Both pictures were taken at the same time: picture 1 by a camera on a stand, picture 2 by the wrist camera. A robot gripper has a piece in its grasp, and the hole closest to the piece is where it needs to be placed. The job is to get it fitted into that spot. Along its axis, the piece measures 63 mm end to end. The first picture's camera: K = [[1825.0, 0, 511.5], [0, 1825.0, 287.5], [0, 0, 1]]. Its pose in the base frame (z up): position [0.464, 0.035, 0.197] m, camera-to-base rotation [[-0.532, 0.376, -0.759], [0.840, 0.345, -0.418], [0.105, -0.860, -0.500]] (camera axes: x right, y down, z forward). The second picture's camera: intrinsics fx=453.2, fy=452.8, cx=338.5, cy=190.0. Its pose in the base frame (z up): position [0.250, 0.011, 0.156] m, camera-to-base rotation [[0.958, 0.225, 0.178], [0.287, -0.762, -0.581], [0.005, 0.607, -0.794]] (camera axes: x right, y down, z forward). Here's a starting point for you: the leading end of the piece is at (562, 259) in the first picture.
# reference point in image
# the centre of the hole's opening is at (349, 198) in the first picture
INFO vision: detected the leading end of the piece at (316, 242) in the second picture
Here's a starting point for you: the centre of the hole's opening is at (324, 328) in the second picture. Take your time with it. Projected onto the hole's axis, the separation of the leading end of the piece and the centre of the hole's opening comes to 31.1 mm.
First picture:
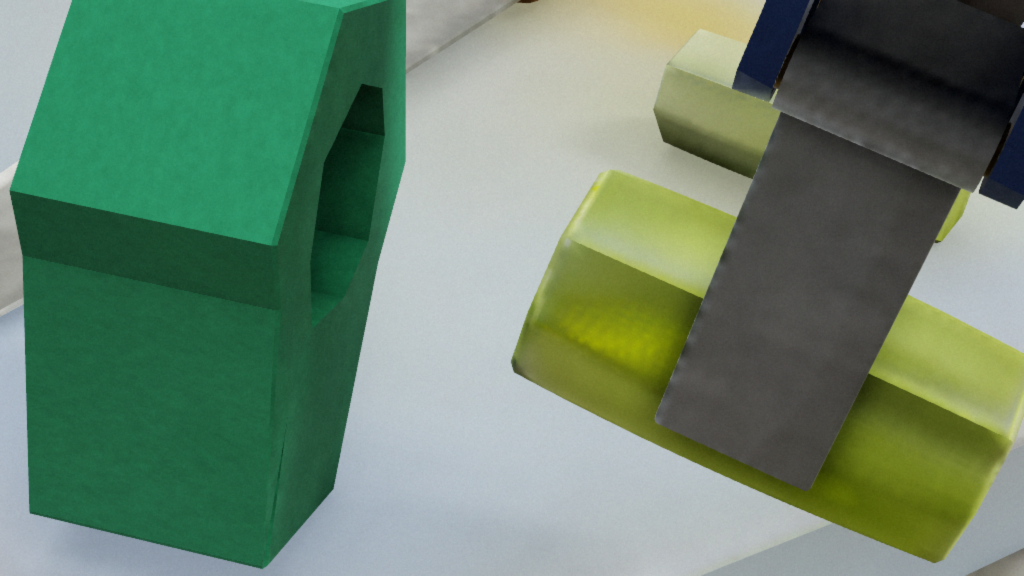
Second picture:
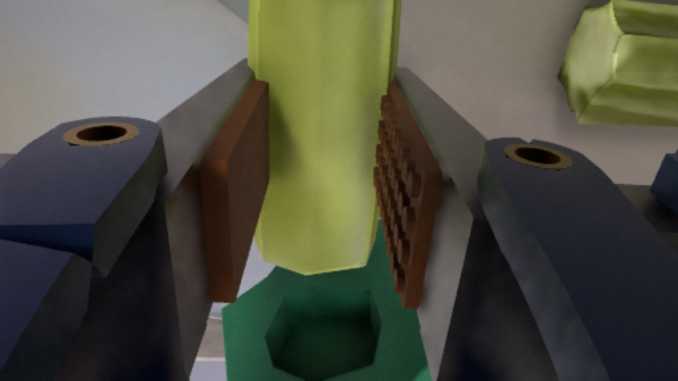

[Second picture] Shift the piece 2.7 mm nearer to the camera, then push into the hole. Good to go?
No. Tilt the piece's back end 8° to the left and 12° nearer to the camera, pivoting on its leading end. Then make that move, and slide it straight in.
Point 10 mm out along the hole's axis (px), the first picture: (417, 212)
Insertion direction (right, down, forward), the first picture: [-0.97, -0.20, 0.15]
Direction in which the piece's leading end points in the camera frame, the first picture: [-0.89, -0.43, 0.13]
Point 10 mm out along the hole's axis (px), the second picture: (322, 306)
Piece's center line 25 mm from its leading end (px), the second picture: (321, 147)
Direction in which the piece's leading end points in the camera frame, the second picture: [-0.07, 0.90, 0.42]
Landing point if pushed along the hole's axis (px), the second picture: (323, 320)
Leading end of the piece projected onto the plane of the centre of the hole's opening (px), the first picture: (348, 215)
